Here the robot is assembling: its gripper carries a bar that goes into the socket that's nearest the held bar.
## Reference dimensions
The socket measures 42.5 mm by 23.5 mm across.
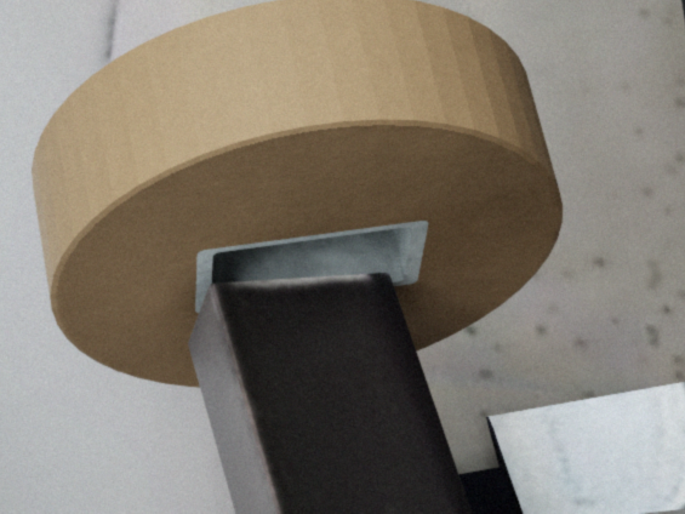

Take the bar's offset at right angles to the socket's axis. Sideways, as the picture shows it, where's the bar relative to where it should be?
Too far left

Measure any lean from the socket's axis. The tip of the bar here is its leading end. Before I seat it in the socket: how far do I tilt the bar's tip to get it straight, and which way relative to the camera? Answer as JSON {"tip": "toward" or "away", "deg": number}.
{"tip": "toward", "deg": 5}

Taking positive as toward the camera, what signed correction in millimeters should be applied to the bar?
+7.8 mm

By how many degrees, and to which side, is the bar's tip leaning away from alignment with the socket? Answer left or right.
5 degrees, left

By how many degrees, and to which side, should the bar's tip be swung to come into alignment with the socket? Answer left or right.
5 degrees, right

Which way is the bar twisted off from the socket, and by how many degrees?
Clockwise, 13°

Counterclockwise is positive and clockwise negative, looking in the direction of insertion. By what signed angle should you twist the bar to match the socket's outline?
+13°

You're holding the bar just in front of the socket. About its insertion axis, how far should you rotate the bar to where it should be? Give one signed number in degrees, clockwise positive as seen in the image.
-13°
